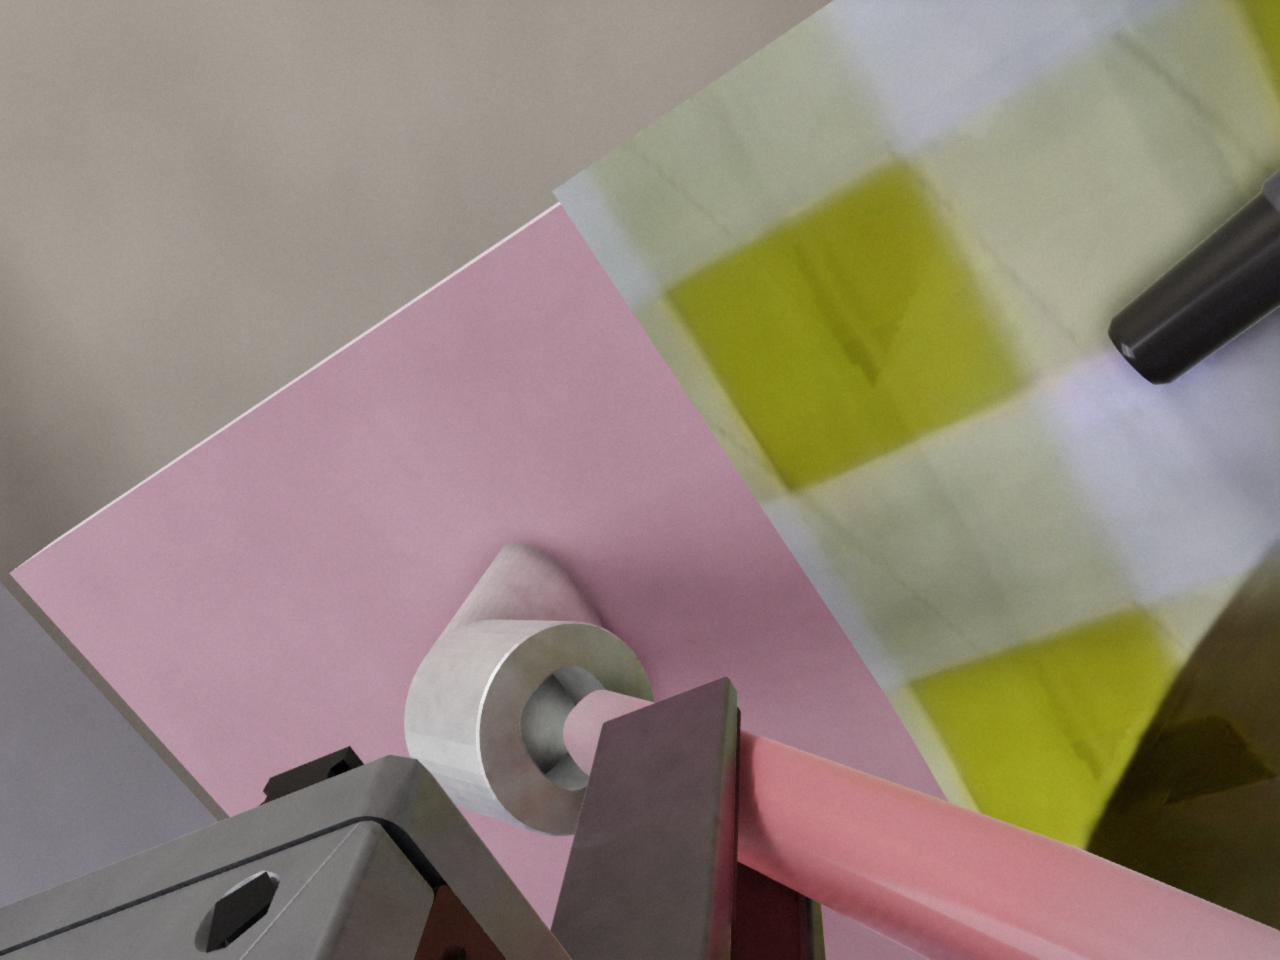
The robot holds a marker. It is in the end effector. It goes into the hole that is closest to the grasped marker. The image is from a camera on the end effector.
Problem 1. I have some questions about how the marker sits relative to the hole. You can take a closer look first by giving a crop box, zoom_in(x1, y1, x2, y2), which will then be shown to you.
zoom_in(420, 500, 820, 900)
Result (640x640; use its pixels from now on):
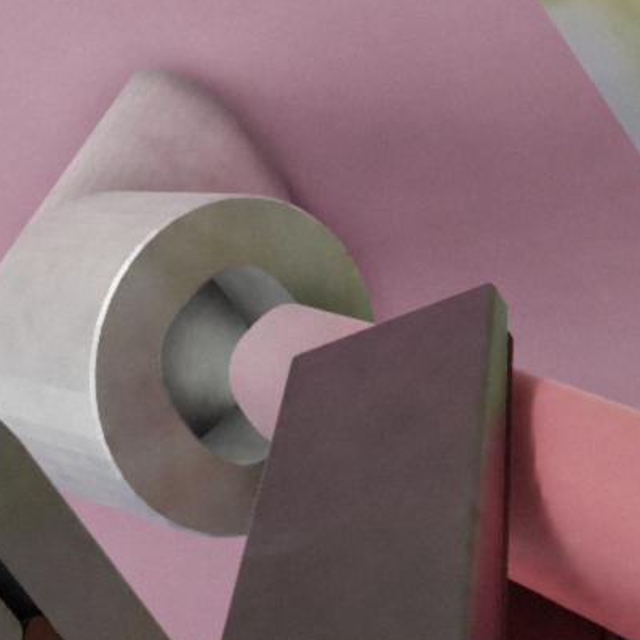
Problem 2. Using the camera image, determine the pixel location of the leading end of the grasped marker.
[282, 371]
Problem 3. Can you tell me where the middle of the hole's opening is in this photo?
[243, 364]
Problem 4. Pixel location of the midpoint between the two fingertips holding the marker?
[462, 441]
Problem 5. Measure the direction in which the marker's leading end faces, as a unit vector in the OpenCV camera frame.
[-0.55, -0.03, 0.84]
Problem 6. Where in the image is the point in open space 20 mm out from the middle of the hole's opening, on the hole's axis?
[339, 380]
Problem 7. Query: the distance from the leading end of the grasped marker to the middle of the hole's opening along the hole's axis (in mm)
6 mm
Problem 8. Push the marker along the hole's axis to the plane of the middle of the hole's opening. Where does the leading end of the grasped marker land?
[254, 367]
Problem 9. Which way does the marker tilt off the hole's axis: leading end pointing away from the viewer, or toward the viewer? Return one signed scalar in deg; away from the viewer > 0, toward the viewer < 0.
0
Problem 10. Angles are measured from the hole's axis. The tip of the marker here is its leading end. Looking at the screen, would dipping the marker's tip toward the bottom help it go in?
Yes
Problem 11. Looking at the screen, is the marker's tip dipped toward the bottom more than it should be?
No
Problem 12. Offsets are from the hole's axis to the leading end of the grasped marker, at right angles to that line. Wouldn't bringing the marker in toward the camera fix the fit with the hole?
Yes
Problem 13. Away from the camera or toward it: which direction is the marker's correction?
Toward the camera.
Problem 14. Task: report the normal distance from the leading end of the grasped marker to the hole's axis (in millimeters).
2 mm
